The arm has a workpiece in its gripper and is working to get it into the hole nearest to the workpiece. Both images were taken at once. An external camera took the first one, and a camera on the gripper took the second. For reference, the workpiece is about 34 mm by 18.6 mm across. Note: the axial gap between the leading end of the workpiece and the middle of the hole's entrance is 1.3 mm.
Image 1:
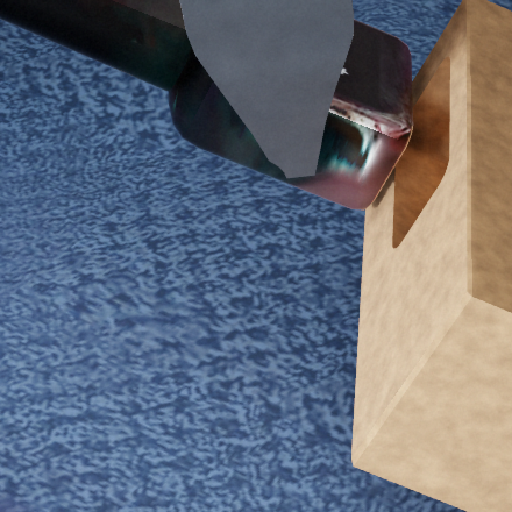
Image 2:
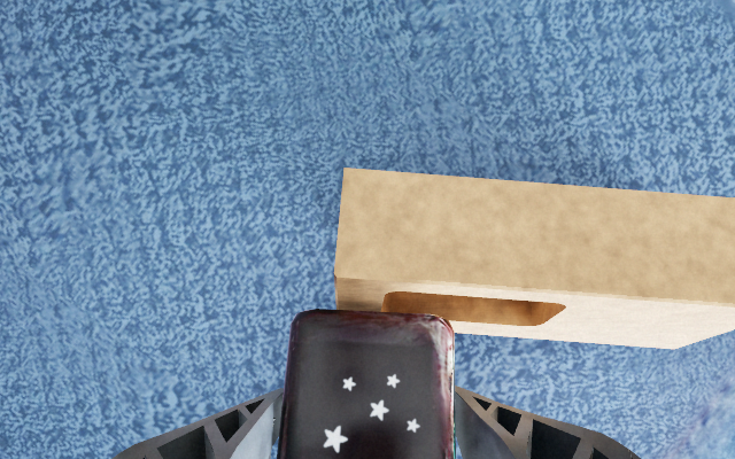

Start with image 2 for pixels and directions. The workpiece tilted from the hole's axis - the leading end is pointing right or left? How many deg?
1 degree left

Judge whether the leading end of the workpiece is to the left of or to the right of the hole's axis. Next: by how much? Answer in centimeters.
2.01 cm left

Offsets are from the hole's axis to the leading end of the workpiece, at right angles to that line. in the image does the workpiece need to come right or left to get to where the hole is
right

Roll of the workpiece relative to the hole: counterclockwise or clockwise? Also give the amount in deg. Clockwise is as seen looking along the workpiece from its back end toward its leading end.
2 degrees counterclockwise

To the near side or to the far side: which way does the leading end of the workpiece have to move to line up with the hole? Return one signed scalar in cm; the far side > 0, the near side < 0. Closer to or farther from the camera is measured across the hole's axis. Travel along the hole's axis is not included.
-0.78

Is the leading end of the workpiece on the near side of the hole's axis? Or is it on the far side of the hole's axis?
far side
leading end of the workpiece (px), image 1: x=389, y=127
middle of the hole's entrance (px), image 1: x=421, y=150
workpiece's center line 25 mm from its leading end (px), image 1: x=258, y=74
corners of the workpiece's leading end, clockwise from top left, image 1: x=412, y=38, x=415, y=139, x=366, y=220, x=366, y=116
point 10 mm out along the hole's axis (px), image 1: x=367, y=127
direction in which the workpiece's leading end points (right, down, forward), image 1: [0.92, 0.35, 0.19]
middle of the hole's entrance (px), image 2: x=468, y=310
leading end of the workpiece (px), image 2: x=372, y=321
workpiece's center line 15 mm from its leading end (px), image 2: x=369, y=391
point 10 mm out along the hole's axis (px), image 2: x=468, y=359
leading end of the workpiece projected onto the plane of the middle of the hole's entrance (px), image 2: x=372, y=315
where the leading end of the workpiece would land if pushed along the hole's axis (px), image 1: x=396, y=130
